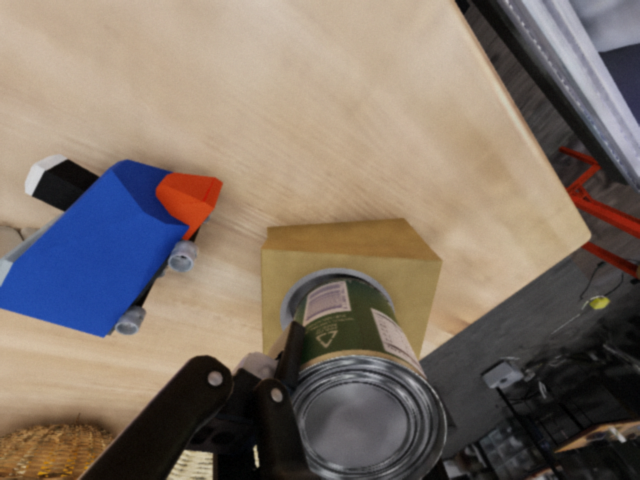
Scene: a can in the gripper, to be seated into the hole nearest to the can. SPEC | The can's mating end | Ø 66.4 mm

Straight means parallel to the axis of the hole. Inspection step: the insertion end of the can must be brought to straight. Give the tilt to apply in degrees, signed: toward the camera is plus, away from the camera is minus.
8°
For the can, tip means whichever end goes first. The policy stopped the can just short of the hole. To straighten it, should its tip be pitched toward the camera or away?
Its tip should be pitched toward the camera.
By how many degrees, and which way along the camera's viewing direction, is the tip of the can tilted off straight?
8° away from the camera
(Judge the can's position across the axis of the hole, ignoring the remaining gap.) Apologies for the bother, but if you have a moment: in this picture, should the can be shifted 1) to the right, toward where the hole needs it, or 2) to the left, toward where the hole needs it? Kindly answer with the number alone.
2
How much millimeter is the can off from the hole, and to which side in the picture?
4.3 mm to the right
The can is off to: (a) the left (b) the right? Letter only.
b
